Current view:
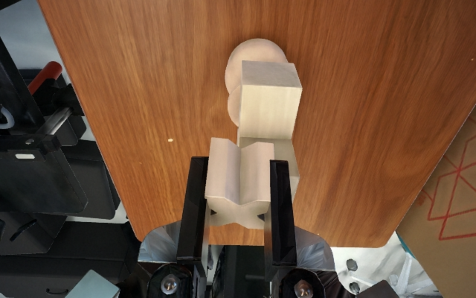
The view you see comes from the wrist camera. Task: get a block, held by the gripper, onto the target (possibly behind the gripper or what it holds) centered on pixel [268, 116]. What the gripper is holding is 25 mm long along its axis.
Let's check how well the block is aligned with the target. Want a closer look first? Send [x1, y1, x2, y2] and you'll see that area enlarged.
[110, 48, 360, 298]
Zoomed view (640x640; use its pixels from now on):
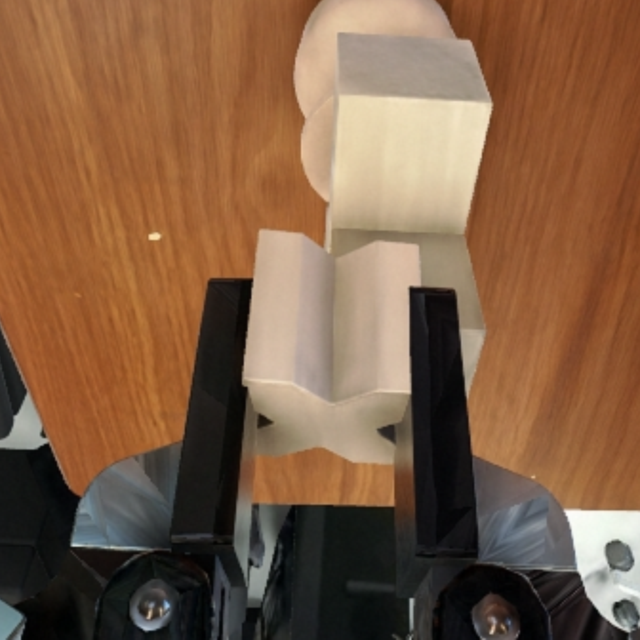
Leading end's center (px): (329, 282)
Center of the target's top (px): (405, 174)
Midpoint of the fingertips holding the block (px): (328, 316)
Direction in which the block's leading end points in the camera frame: [0.03, -0.79, 0.61]
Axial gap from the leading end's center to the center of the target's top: 37.4 mm
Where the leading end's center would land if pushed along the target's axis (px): (333, 154)
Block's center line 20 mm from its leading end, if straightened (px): (326, 380)
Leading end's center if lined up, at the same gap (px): (418, 304)
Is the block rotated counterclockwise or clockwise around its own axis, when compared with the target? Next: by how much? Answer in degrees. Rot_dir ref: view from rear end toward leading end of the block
Clockwise, 5°
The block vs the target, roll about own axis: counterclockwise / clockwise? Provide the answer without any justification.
Clockwise
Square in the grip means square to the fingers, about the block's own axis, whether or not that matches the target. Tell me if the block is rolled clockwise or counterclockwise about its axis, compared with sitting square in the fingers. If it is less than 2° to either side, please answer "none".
Clockwise
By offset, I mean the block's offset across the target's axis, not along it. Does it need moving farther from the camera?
Yes.
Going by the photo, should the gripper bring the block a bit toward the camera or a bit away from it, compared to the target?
A bit away from the camera, 5.7 mm.
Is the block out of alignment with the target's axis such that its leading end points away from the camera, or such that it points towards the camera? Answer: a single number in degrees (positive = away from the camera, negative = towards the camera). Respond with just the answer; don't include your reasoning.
-11
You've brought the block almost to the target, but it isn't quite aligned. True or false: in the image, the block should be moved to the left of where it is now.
False
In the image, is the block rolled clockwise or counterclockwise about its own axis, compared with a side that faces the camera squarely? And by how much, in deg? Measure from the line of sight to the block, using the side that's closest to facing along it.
Clockwise, 6°
